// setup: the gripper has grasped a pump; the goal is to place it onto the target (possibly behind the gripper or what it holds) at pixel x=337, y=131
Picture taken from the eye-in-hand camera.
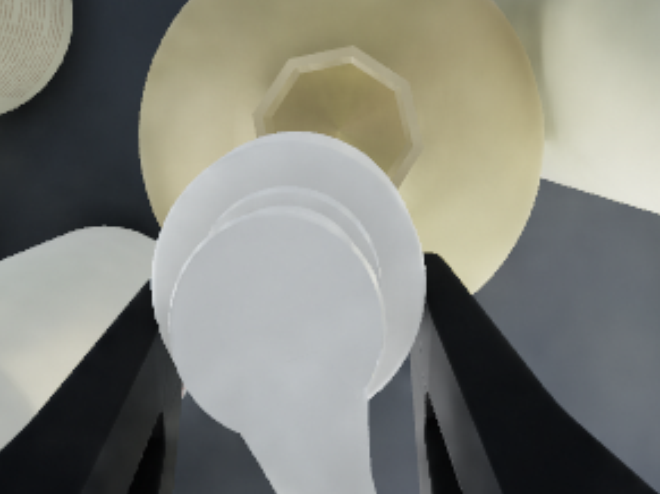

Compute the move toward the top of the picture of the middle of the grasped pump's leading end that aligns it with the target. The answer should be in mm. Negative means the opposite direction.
14.6
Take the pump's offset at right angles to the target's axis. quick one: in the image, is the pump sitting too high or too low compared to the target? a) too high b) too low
b
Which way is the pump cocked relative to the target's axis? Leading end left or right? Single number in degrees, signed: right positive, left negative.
-1
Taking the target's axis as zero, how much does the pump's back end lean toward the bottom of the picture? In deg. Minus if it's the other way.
1
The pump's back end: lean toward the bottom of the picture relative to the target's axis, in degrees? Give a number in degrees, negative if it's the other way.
1
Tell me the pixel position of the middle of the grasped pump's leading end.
(296, 250)
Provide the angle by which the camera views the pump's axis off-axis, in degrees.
9
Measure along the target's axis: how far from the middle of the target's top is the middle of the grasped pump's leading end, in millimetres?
Hard to tell from nearly end-on: probably 6 to 20 mm. A look from the side would settle it.
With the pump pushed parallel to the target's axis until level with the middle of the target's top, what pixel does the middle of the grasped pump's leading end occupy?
(300, 240)
